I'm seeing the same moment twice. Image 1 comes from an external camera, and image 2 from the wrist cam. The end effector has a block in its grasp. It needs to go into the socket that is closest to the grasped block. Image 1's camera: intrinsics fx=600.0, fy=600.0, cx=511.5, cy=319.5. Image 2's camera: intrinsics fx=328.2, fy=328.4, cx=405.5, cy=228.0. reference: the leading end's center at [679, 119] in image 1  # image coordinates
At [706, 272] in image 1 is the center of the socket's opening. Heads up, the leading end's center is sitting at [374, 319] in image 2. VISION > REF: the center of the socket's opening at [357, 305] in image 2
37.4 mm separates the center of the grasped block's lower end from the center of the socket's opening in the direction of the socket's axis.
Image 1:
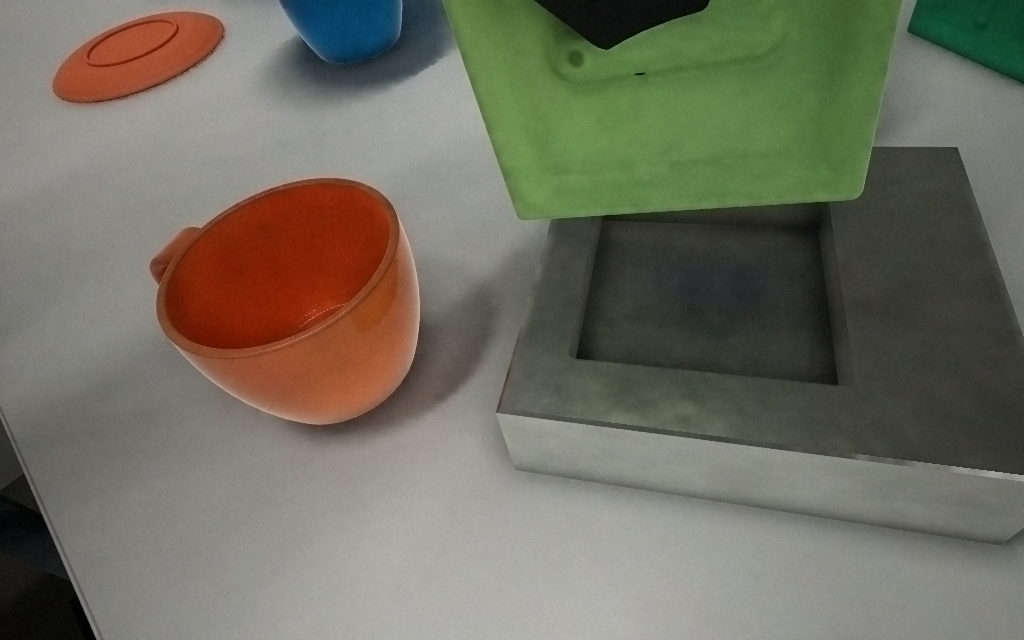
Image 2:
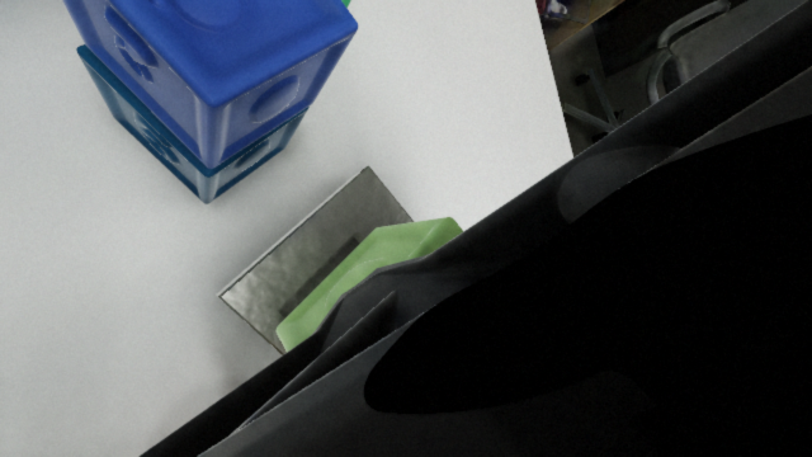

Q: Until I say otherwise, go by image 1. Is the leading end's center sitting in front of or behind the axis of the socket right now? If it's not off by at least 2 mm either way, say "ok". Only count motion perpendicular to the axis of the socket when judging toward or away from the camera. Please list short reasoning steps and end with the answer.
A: Image 1: leading end at [679, 119], socket at [706, 272]
Image 2: leading end at [374, 319], socket at [357, 305]
Let g be the gap along the axis, d the offset away from image 1's camera, and s the offset to the right in image 1
s ≈ -8.3 mm
In image 1 it looks 28.3 mm out along the axis: 0.69 g + 0.72 d + 0.03 s = 28.3
In image 2 it looks 7.9 mm out along the axis: 0.4 g - 0.74 d + 0.53 s = 7.9
Solving: g = 37.5 mm, d = 3.7 mm
Final answer: behind
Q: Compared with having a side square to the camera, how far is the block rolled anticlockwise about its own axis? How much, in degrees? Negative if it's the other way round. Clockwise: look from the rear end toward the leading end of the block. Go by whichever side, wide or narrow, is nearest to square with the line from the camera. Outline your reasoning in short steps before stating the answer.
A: Across its leading end, its midline runs from [541, 135] to [842, 100]
Square to the camera, that would run from [540, 142] to [839, 92]
So it's rolled about 5° clockwise
Final answer: -5
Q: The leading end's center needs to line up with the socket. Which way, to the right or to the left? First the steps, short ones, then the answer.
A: Leading end at [679, 119], socket at [706, 272]
Gap along the axis ≈ 37.4 mm
Pushed straight in, it lands at [670, 259]
Its miss has a component of 36.9 px to the left
Scale that way ≈ 4.45 px/mm
Offset = 36.9 / 4.45 = 8.3 mm
Final answer: right
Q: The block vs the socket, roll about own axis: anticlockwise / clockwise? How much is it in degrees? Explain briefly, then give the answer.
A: Across its leading end, its midline runs from [541, 135] to [842, 100]
Matched to the socket, that would run from [542, 133] to [842, 102]
So it's rolled about 1° anticlockwise
Final answer: anticlockwise, 1 deg
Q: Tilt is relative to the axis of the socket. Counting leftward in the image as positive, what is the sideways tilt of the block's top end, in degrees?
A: 7°
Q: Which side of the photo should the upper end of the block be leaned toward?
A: The right.
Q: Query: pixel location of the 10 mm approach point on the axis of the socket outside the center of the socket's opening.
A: [710, 240]
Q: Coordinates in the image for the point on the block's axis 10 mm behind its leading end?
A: [675, 70]
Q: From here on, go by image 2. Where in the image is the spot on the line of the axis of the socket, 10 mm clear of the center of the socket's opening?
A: [365, 306]
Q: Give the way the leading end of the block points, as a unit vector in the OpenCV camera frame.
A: [-0.46, 0.05, 0.88]
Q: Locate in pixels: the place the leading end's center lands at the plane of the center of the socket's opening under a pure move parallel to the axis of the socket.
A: [341, 312]
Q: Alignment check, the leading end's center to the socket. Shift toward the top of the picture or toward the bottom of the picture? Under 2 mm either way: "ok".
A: up
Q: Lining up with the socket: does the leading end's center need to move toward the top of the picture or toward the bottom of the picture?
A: up
